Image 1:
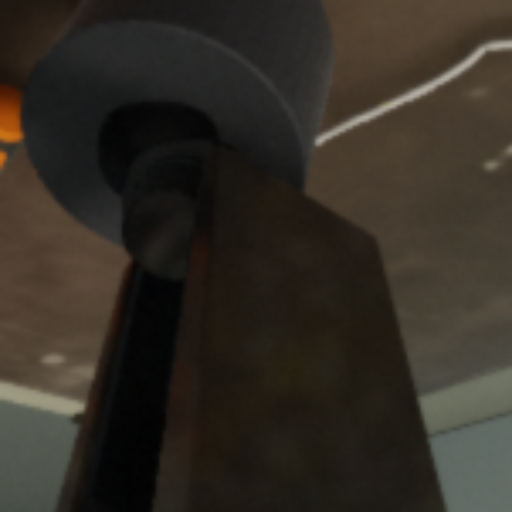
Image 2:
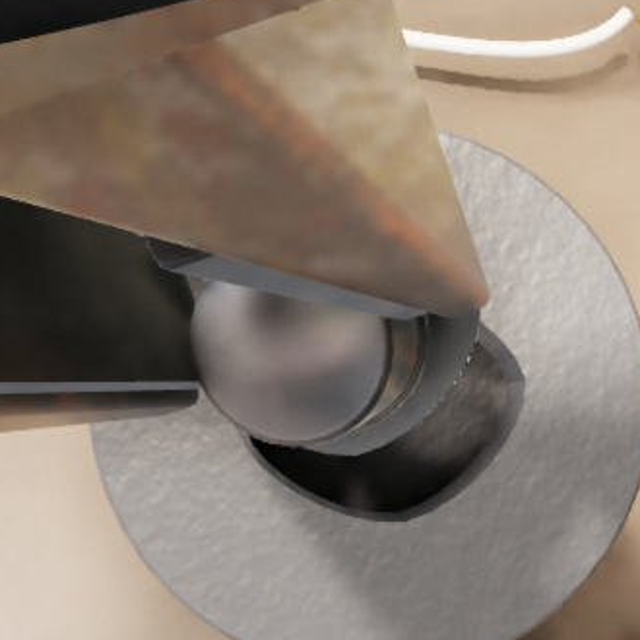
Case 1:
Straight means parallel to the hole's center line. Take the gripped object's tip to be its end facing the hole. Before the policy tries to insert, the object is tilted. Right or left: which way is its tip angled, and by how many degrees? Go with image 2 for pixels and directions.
Right, 15 degrees

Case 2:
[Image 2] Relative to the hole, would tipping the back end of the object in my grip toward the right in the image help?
Yes

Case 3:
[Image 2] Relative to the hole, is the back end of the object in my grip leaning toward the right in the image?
No

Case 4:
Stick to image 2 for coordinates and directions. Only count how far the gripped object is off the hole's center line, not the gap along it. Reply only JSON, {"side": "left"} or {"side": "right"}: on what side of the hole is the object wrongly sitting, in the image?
{"side": "left"}

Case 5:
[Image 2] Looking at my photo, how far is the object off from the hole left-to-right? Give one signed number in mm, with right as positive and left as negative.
-4 mm

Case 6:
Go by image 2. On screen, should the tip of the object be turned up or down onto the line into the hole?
down

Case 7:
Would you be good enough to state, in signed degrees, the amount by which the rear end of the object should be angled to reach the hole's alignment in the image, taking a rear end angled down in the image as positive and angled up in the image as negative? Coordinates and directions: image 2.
-8°

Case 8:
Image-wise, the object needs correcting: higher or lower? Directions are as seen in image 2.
Lower

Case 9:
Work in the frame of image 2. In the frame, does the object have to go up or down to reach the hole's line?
It has to go down in the frame.

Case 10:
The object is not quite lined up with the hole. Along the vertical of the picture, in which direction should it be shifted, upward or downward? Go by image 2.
Downward
